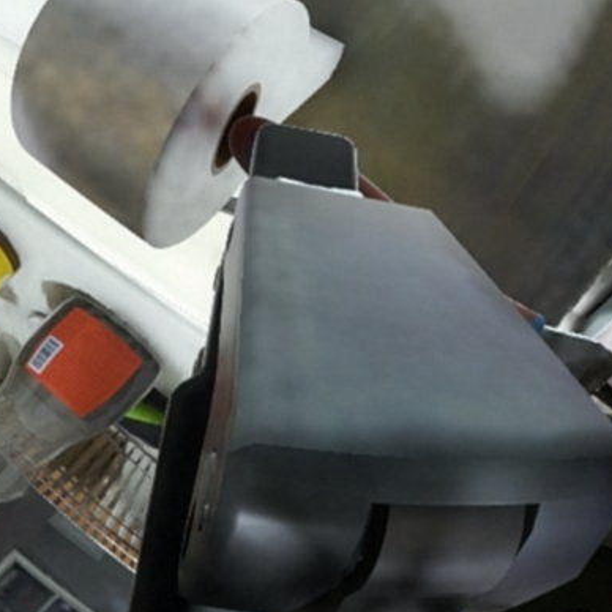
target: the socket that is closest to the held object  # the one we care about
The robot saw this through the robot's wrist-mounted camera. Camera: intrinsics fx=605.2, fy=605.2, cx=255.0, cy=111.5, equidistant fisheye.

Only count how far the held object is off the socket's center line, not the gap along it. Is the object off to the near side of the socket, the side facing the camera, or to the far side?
near

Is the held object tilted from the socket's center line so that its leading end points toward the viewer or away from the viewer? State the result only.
Away

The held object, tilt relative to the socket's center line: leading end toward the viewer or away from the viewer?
Away

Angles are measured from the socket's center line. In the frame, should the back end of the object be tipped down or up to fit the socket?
up
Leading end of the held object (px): [232, 127]
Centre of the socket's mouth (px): [235, 130]
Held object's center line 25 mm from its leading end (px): [311, 186]
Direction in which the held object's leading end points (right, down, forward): [-0.75, -0.54, 0.37]
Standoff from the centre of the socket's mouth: 1.7 mm
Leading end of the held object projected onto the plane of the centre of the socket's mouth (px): [227, 124]
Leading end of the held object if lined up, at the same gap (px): [241, 133]
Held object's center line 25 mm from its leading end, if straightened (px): [318, 179]
